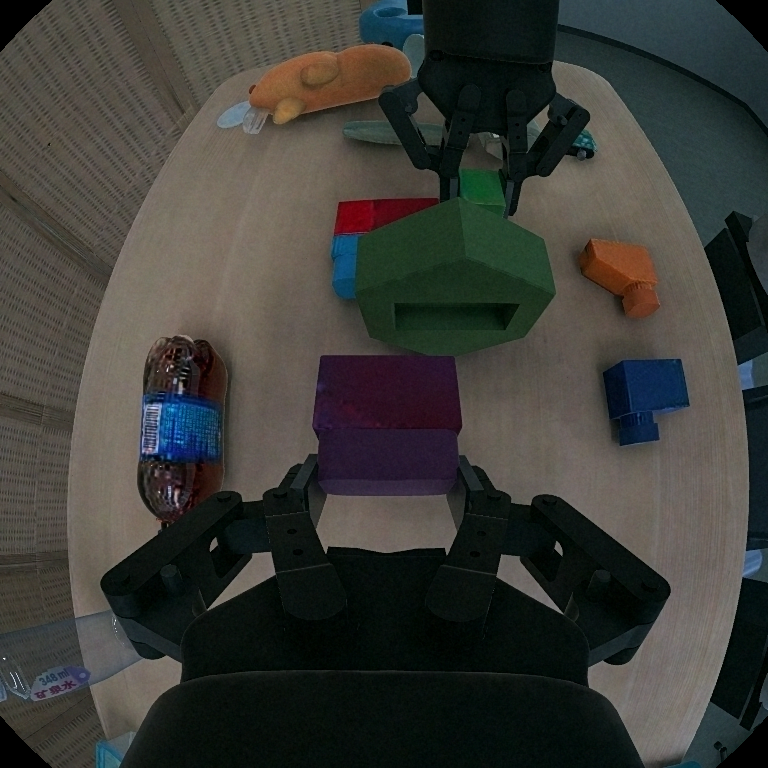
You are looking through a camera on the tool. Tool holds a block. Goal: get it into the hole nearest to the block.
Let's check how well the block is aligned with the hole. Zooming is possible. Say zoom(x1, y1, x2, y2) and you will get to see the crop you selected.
zoom(220, 190, 620, 590)
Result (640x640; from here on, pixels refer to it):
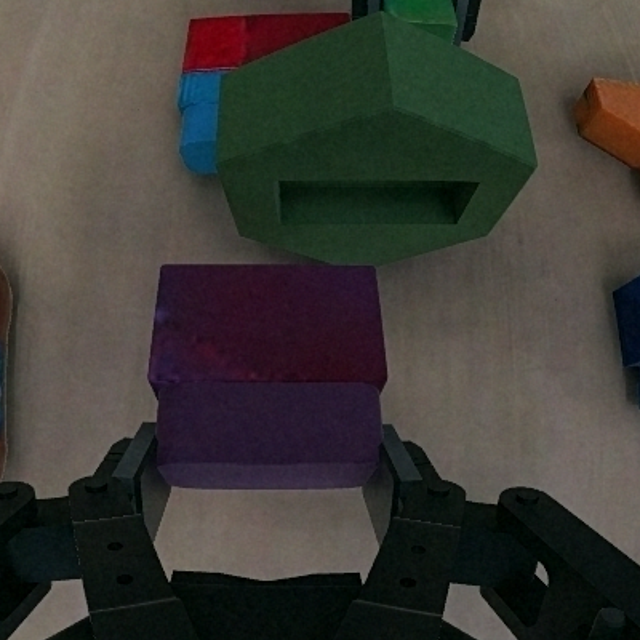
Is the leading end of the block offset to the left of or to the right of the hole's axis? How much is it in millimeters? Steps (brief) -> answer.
Leading end at (267, 292), hole at (373, 203)
Gap along the axis ≈ 31.6 mm
Pushed straight in, it lands at (269, 199)
Its miss has a component of 104.5 px to the left
Scale that way ≈ 3.04 px/mm
Offset = 104.5 / 3.04 = 34.4 mm
Final answer: Left, 34.4 mm
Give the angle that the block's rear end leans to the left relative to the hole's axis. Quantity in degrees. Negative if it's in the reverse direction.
-3
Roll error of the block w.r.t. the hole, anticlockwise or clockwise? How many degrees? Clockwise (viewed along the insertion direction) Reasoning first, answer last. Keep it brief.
Across its leading end, its midline runs from (168, 292) to (367, 292)
Matched to the hole, that would run from (169, 297) to (368, 287)
So it's rolled about 5° clockwise
Final answer: Clockwise, 5°
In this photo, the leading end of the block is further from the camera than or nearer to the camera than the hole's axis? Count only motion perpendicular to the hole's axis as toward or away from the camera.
Nearer
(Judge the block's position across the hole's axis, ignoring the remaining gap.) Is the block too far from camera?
No
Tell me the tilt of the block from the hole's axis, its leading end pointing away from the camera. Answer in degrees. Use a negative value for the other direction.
16
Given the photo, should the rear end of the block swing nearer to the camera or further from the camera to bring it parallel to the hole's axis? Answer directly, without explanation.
Further
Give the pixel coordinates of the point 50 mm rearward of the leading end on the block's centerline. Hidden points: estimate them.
(268, 450)
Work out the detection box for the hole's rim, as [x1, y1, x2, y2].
[272, 181, 480, 225]
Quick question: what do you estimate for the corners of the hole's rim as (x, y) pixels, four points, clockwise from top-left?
(272, 181), (480, 181), (456, 224), (279, 225)
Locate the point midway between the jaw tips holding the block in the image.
(267, 460)
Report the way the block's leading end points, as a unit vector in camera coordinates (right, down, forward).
[0.00, -0.86, 0.51]
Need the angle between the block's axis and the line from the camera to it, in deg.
57°
